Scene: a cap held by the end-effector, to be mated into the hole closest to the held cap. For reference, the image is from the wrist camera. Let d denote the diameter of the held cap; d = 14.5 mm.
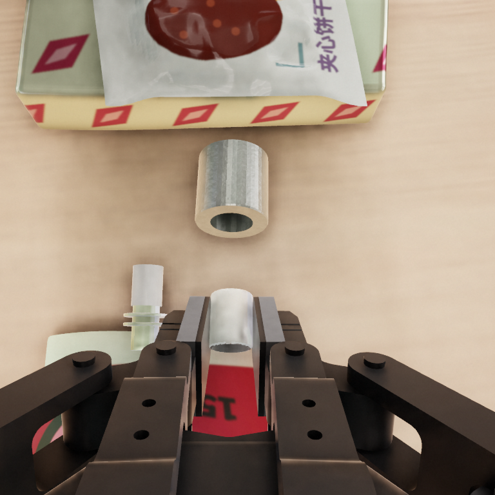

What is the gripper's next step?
Move the cap 1 mm left and 2 mm toward the camera. Then slide it straight in.
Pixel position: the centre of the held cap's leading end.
(231, 294)
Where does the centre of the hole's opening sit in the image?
(231, 222)
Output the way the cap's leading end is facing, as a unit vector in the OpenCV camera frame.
[0.01, -0.91, 0.42]
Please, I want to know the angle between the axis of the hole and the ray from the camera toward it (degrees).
63°
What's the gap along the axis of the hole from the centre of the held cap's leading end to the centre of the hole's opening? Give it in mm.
27 mm
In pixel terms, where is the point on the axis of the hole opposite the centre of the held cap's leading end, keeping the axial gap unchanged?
(229, 292)
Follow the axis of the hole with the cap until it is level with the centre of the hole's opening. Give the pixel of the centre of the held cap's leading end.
(233, 225)
